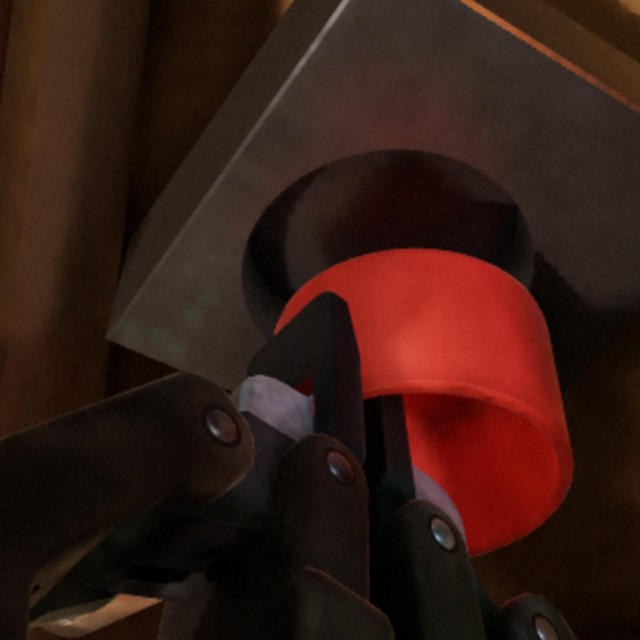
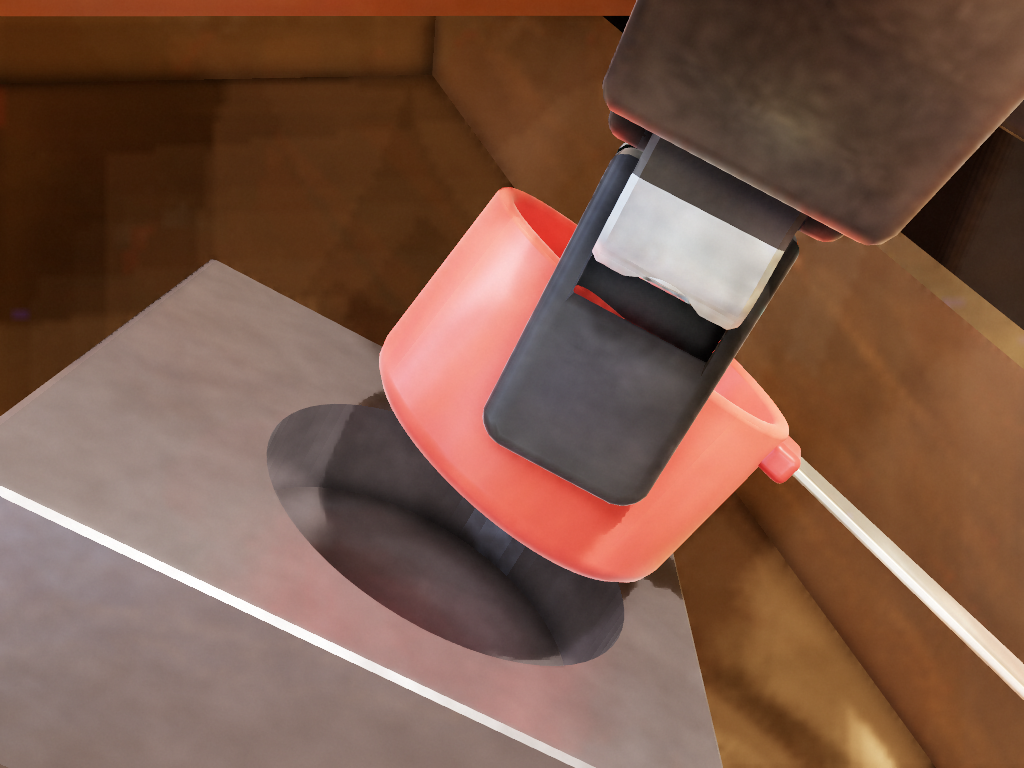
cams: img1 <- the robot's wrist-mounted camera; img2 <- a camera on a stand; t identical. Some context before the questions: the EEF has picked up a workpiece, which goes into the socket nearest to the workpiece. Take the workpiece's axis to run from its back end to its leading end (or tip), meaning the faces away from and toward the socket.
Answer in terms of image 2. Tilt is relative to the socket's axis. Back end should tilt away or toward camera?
toward
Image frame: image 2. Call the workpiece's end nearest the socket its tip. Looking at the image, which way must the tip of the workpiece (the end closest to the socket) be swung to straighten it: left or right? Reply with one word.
right
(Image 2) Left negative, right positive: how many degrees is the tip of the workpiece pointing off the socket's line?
-9°
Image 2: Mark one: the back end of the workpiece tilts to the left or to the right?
right
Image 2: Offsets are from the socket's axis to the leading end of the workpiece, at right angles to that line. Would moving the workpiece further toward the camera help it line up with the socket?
Yes
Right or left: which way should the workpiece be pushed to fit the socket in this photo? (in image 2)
It should be pushed to the left.
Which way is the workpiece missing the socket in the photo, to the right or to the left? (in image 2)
It's missing it to the right.
